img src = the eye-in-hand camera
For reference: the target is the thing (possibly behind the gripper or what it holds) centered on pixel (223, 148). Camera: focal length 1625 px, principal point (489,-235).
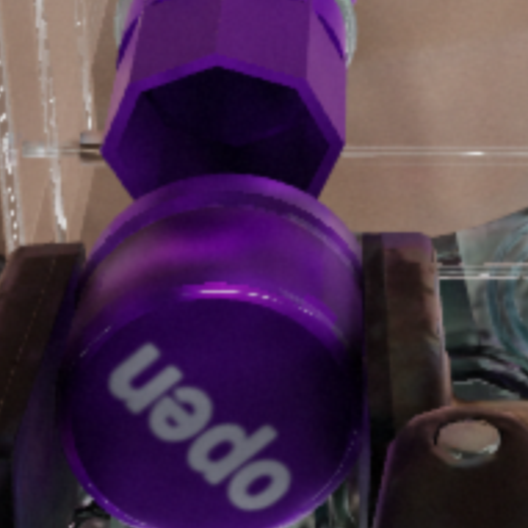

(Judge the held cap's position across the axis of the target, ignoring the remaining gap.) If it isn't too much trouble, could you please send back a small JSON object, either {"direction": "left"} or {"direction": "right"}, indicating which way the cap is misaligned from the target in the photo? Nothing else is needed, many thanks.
{"direction": "right"}
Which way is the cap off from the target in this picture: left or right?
right
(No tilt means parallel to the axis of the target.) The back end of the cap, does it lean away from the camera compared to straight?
No
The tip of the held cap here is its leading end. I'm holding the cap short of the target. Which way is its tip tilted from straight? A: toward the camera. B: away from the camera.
B
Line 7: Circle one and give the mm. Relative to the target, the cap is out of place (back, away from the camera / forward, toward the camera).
Back, away from the camera, 12.1 mm
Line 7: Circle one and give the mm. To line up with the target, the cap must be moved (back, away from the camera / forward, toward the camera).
Forward, toward the camera, 12.1 mm
